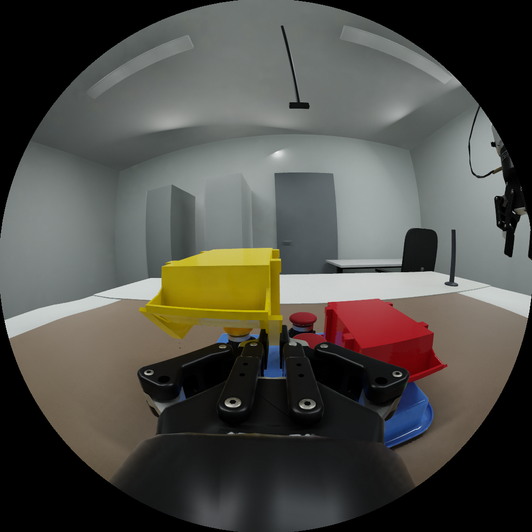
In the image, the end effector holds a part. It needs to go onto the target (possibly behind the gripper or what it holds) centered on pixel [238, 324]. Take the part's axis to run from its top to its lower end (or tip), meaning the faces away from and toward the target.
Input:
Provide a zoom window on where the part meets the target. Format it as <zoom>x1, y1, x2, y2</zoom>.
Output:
<zoom>130, 200, 320, 390</zoom>
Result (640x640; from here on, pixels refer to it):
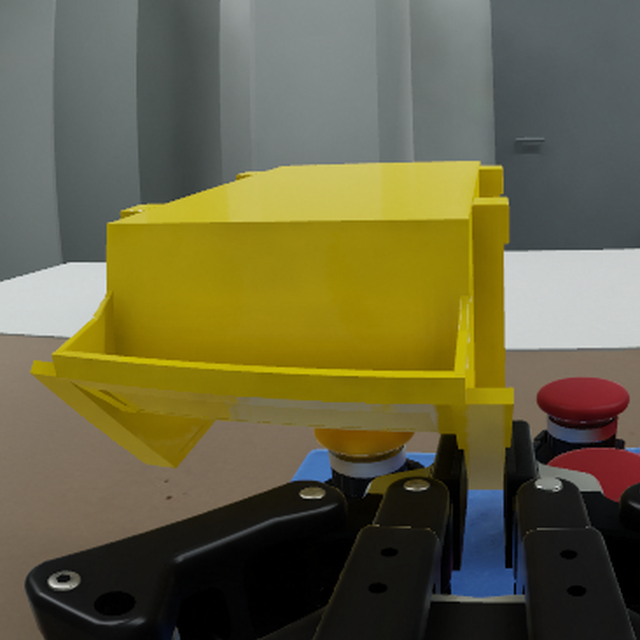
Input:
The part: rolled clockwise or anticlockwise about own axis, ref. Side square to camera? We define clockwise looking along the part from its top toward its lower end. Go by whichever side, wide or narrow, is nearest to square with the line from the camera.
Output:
clockwise
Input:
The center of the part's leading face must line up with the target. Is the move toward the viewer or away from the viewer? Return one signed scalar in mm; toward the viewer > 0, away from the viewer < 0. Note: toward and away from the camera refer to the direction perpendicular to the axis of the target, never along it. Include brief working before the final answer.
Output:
Lower end at (359, 380), target at (364, 418)
Gap along the axis ≈ 14.9 mm
Pushed straight on, it lands at (362, 416)
Its miss has a component of 2.5 px away from the viewer
Scale that way ≈ 1.03 px/mm
Offset = 2.5 / 1.03 = 2.4 mm
So: 2.4
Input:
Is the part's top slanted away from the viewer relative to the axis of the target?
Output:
no
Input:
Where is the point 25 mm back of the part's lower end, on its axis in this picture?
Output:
(354, 319)
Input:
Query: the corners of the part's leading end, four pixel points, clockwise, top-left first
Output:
(282, 317), (501, 318), (507, 492), (143, 465)
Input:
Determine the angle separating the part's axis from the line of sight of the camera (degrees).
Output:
65
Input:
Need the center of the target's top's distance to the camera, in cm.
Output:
24.4 cm
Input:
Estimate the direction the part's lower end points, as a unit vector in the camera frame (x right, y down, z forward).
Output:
[0.02, 0.98, 0.19]
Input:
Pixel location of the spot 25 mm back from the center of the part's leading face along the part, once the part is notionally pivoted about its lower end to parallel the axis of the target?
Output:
(355, 318)
